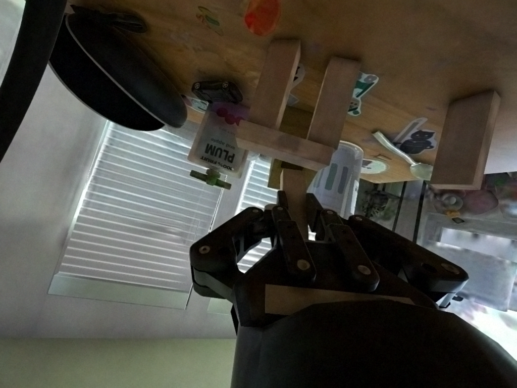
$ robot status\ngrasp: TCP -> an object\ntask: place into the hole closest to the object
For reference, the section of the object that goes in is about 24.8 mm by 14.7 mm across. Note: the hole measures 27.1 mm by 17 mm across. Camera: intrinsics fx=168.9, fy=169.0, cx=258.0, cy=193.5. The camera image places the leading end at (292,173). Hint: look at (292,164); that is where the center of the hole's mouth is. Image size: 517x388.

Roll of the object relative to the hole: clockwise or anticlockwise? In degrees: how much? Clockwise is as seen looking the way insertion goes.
Clockwise, 1°
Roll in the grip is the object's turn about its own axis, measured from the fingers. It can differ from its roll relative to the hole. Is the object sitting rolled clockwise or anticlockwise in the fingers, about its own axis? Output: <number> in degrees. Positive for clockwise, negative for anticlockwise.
+5
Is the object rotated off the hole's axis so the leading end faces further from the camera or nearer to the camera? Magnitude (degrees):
Nearer, 11°
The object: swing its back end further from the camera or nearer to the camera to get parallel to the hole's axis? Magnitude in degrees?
Nearer, 11°
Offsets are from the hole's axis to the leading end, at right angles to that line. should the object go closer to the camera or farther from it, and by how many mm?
farther from the camera, 4.4 mm
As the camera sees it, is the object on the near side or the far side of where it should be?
the near side
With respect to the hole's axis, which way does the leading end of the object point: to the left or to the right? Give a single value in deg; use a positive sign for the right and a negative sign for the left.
-2
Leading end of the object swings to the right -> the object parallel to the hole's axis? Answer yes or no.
Yes
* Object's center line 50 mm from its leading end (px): (292,216)
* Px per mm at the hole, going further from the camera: 0.6
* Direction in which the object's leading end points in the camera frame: [0.08, -0.90, 0.42]
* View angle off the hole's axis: 44°
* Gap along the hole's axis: 17.9 mm
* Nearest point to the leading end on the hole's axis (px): (292,175)
